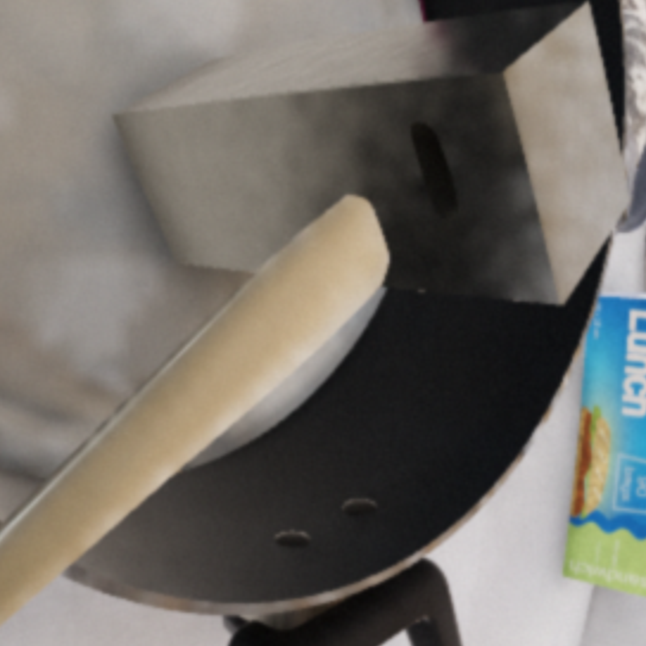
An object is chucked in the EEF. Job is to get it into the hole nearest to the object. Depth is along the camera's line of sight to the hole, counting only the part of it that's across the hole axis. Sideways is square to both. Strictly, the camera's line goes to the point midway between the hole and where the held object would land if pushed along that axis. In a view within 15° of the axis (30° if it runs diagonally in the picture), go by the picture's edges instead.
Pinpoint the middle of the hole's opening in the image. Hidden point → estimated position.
(436, 172)

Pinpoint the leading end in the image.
(376, 230)

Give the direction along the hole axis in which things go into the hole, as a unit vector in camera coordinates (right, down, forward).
[0.56, -0.49, 0.66]

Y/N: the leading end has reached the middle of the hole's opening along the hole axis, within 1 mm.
no

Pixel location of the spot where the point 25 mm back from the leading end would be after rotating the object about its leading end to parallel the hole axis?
(259, 338)

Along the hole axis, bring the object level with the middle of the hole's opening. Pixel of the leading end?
(456, 156)

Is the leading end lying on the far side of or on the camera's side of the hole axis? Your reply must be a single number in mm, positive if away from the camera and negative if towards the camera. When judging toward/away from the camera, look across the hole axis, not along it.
-6

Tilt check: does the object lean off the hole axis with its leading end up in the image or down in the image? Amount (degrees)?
1° up
